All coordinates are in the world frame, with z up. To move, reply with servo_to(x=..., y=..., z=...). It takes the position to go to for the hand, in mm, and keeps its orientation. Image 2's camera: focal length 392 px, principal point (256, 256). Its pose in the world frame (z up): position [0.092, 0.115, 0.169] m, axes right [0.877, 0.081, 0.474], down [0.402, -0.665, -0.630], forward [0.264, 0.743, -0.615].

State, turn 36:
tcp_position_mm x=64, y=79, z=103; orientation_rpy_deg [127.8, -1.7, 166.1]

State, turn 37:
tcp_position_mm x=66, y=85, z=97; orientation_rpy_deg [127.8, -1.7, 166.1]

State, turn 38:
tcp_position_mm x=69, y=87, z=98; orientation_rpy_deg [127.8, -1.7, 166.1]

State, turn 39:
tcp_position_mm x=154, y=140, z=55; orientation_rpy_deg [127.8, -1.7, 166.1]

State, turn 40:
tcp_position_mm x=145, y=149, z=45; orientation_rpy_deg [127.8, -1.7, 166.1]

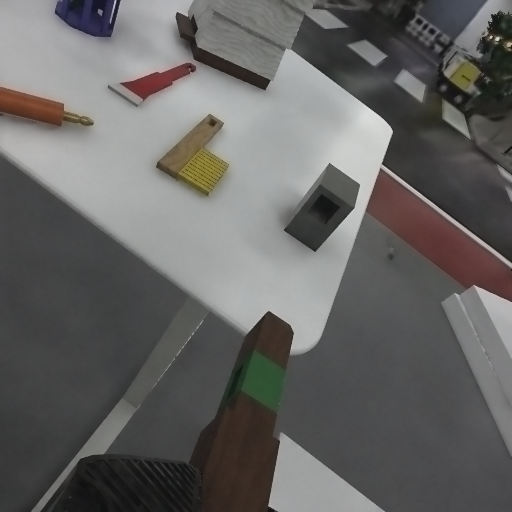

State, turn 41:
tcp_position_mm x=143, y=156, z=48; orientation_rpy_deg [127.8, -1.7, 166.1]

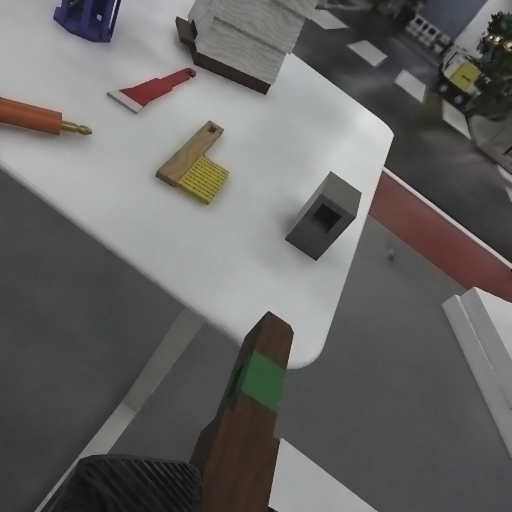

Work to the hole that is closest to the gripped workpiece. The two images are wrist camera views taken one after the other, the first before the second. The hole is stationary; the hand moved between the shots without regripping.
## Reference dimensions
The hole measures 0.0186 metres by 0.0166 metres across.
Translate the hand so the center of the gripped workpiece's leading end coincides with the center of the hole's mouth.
servo_to(x=182, y=272, z=46)

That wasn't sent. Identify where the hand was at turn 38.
x=69, y=87, z=98

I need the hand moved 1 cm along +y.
servo_to(x=143, y=166, z=48)
